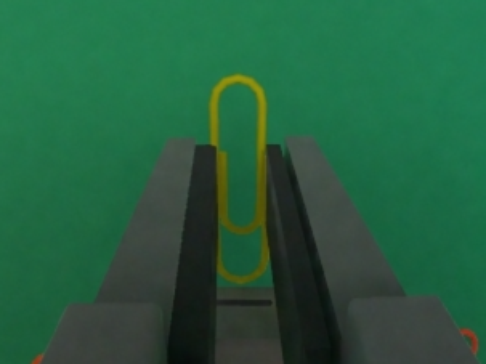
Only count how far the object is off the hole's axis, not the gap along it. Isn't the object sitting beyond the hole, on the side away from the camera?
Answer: Yes

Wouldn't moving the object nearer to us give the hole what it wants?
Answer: Yes

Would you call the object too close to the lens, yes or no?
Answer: No
